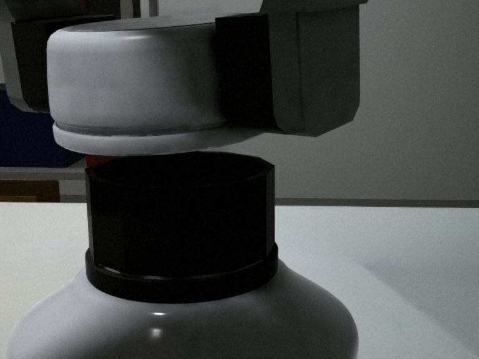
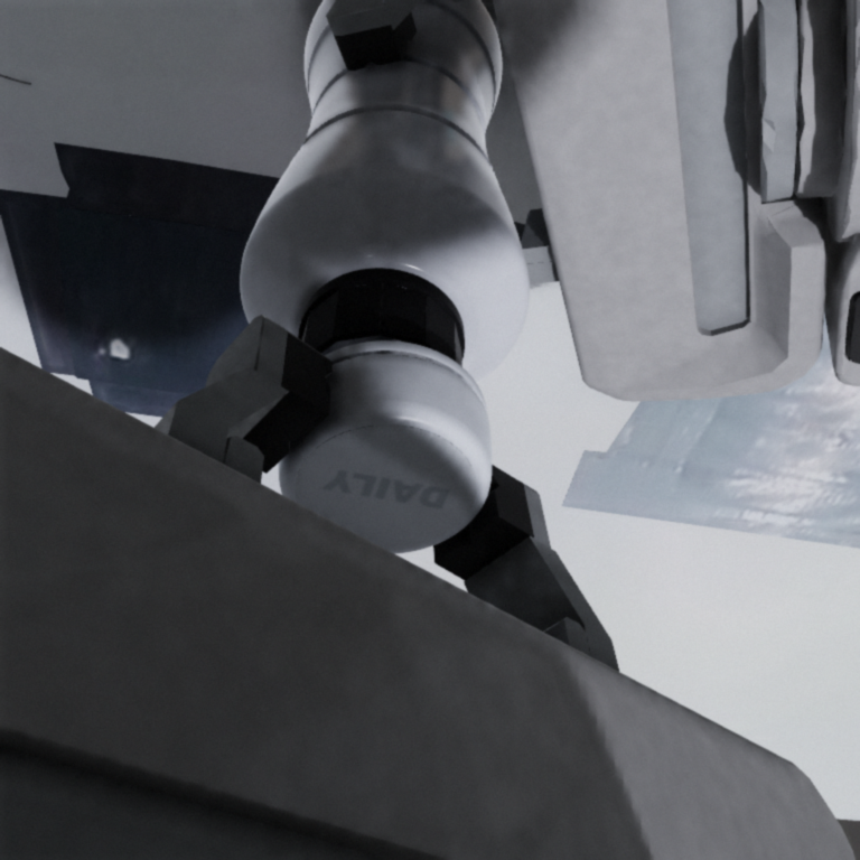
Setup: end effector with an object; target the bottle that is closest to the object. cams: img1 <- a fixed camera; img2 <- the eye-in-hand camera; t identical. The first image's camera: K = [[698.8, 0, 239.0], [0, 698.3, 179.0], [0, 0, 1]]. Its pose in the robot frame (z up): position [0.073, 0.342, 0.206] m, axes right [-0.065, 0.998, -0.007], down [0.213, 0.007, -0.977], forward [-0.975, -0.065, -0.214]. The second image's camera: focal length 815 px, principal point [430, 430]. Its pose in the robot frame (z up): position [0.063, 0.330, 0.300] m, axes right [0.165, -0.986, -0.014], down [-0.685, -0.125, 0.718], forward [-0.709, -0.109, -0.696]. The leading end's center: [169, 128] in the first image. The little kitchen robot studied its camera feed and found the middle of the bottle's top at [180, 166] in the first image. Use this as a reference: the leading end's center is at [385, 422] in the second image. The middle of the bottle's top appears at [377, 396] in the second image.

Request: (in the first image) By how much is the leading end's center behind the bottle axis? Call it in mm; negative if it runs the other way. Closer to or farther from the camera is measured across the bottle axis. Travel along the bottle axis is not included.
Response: +0.3

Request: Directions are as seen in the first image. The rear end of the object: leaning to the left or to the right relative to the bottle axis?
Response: Left

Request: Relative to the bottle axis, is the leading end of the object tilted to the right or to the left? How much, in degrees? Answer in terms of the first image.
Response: Right, 4°

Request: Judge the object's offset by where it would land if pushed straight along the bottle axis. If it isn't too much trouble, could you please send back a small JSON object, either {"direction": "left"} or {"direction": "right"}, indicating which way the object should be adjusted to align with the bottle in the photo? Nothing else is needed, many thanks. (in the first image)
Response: {"direction": "right"}

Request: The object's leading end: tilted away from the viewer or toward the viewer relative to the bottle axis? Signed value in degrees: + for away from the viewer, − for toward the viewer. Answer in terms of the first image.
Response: +4
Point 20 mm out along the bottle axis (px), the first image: [177, 55]
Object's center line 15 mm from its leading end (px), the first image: [160, 43]
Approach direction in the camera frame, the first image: [0.01, 0.98, 0.21]
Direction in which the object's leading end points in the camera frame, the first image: [0.07, 0.96, 0.28]
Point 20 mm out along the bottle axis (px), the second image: [371, 471]
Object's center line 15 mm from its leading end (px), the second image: [386, 477]
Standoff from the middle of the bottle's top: 7.1 mm
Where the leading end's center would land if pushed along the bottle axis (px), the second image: [386, 397]
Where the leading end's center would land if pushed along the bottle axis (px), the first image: [170, 166]

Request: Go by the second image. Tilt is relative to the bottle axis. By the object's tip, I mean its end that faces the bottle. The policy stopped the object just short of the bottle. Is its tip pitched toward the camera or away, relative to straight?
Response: Its tip is pitched away from the camera.

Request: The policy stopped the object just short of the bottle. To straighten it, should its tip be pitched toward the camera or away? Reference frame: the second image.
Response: Its tip should be pitched toward the camera.
